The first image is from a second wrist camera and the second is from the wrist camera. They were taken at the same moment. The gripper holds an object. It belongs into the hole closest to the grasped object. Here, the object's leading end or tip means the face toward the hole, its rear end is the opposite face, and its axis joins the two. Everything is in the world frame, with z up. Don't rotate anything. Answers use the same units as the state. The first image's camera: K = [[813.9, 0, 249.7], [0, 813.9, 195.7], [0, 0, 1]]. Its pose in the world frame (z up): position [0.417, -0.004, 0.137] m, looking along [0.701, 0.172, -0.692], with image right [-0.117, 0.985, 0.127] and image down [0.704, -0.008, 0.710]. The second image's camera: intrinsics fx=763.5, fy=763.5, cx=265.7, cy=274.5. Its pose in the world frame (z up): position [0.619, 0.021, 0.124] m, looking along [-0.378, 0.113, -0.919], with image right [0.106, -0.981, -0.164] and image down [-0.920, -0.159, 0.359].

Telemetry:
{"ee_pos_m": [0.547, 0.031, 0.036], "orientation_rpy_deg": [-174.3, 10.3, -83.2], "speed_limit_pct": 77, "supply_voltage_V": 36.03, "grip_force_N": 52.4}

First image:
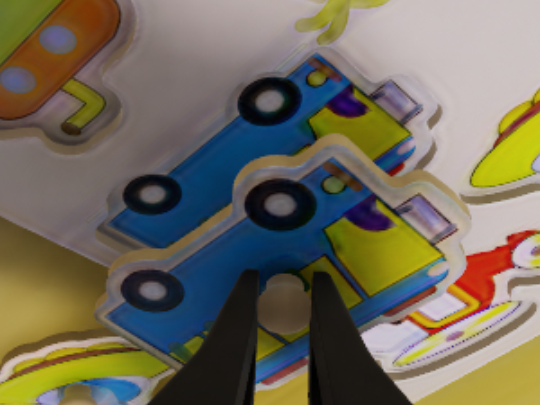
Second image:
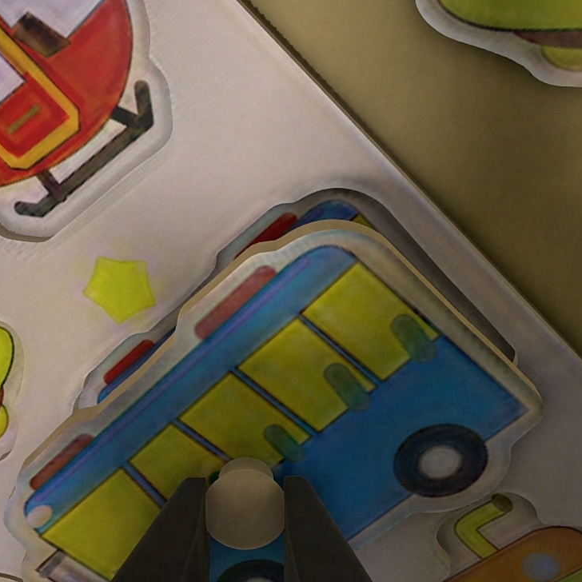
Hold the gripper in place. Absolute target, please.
[0.547, 0.031, 0.036]
